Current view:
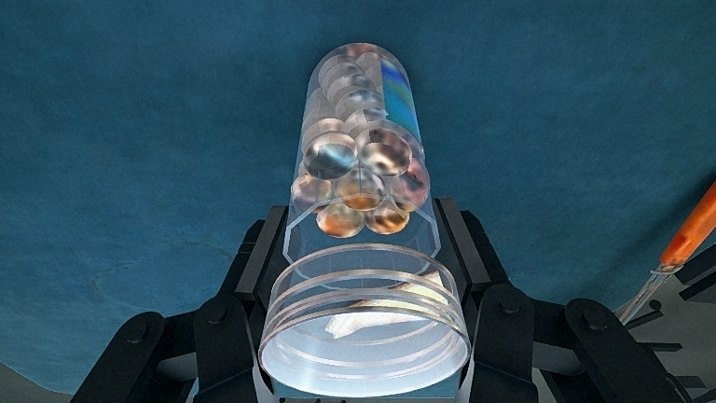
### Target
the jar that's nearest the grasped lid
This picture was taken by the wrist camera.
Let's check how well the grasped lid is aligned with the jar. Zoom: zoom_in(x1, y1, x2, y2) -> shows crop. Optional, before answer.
zoom_in(230, 143, 490, 403)
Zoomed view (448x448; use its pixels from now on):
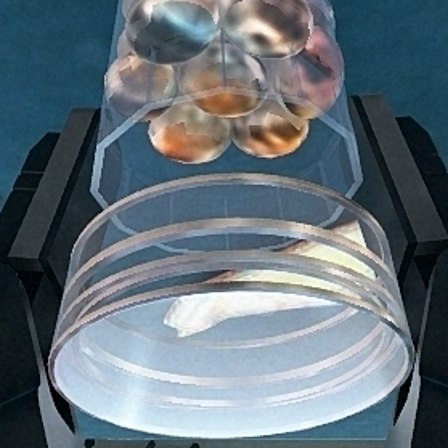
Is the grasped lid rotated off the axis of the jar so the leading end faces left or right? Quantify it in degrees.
0°
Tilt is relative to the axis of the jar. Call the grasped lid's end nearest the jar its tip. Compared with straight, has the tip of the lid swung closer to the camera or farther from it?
farther
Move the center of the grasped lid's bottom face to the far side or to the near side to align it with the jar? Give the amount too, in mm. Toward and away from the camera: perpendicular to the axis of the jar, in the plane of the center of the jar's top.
near side, 9 mm
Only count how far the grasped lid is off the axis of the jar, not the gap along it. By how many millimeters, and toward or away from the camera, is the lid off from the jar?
9 mm away from the camera.
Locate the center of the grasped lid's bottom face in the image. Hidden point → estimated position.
[230, 273]
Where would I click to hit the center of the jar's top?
[226, 186]
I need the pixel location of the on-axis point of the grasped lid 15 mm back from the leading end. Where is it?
[234, 360]
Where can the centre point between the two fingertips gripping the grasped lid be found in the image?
[227, 135]
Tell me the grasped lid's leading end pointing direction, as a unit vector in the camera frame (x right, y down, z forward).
[-0.02, -0.67, 0.74]
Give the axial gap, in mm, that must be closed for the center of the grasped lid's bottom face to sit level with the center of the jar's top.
12 mm
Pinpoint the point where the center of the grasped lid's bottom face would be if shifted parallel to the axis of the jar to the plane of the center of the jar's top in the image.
[227, 214]
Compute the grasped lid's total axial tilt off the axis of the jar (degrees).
2°
